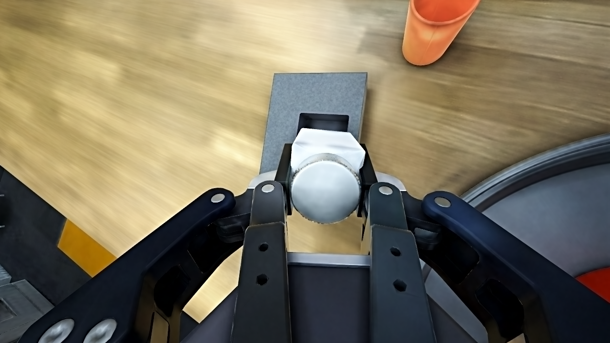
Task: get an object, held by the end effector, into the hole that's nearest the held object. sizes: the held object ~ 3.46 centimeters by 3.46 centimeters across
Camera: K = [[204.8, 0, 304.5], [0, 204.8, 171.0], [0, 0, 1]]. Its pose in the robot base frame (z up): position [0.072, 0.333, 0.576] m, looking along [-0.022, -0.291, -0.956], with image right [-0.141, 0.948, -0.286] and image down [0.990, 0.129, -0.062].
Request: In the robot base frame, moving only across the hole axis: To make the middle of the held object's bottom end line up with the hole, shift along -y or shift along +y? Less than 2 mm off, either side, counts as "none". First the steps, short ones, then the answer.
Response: Move right ≈ -5.1 mm, along [-0.15, 0.99, 0.00]
Move toward the bottom of the picture ≈ -14.5 mm, along [0.99, 0.15, 0.00]
y: -5.1 × 0.99 + -14.5 × 0.15 = -7.2 mm
Answer: -y
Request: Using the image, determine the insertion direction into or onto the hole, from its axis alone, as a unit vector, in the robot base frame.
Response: [0.00, 0.00, -1.00]
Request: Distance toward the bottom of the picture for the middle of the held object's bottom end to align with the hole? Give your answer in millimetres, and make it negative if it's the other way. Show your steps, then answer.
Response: Leading end at (323, 154), hole at (320, 138)
Gap along the axis ≈ 14.3 mm
Pushed straight in, it lands at (326, 156)
Its miss has a component of 18.2 px toward the bottom of the picture
Scale that way ≈ 1.25 px/mm
Offset = 18.2 / 1.25 = 14.6 mm
Answer: -14.6
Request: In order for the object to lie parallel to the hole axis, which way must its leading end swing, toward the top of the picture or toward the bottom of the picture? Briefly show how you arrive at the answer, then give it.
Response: Leading end at (323, 154)
50 mm back along its center line: (324, 181)
If it were straight, that would be at (302, 139)
The difference has a component of 41.6 px toward the bottom of the picture
At about 2.04 px/mm, that's 41.6 / 2.04 = 20.4 mm
Its rear end leans asin(20.4 / 50) = 24° that way, so its leading end points toward the top of the picture
Answer: down
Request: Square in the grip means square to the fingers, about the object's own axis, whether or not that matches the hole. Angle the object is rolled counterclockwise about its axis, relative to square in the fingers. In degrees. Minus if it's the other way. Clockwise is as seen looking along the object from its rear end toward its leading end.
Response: -6
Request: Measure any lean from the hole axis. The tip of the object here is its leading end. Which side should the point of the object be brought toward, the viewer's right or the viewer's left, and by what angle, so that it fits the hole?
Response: The viewer's right, 11°
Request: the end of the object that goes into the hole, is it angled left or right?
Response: left
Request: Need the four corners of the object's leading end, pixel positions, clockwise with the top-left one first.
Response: (301, 127), (351, 132), (343, 178), (297, 173)
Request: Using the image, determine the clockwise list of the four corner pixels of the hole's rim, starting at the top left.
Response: (299, 112), (349, 115), (342, 167), (292, 161)
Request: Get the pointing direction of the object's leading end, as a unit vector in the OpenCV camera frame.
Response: [0.07, -0.35, 0.93]
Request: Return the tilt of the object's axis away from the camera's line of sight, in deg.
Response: 16
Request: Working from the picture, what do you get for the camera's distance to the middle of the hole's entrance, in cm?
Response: 16.6 cm
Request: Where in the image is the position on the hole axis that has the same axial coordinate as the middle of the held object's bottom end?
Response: (316, 134)
